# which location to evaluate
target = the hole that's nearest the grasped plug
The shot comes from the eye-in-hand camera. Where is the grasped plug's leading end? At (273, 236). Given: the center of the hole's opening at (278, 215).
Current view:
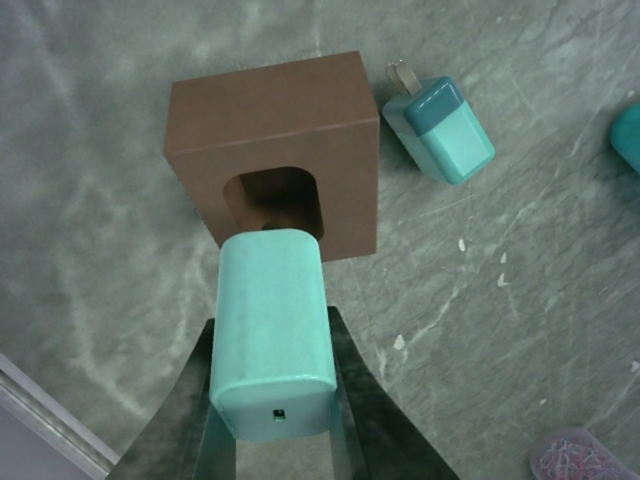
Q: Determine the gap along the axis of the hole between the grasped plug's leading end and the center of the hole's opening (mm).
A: 5
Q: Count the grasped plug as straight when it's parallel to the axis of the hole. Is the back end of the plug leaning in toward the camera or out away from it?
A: toward
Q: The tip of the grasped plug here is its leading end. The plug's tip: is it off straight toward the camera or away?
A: Away, by 7°.
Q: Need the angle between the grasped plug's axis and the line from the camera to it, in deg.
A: 48
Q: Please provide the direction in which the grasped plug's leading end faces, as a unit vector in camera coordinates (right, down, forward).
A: [-0.10, -0.75, 0.65]
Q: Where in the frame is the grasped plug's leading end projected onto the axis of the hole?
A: (279, 228)
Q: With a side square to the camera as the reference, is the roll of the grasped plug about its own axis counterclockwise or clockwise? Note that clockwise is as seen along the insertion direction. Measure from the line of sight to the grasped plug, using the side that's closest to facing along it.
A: Counterclockwise
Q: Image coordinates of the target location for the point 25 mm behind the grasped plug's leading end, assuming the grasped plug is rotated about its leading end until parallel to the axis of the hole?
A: (278, 304)
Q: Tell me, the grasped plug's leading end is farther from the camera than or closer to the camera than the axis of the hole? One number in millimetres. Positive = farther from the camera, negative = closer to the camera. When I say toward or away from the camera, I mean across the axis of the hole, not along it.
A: +5
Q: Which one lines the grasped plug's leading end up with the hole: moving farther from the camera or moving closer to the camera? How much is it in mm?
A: 5 mm closer
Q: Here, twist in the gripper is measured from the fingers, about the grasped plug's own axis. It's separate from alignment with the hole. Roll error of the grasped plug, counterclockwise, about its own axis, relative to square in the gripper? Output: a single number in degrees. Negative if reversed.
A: +1
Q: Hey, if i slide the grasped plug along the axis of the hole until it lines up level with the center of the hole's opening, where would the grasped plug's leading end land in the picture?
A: (272, 223)
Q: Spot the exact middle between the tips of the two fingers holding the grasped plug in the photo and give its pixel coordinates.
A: (279, 345)
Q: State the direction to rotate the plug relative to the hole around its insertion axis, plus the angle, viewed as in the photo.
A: counterclockwise, 6°
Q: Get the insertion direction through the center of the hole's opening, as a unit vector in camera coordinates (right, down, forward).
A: [-0.12, -0.82, 0.55]
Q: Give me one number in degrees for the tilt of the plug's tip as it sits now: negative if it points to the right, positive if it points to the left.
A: -2°
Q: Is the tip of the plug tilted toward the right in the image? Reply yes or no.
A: yes
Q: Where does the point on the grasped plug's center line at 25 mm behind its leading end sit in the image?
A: (275, 299)
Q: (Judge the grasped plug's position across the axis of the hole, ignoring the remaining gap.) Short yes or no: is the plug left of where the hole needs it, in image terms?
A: Yes
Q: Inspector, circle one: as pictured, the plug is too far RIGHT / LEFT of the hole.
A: Left
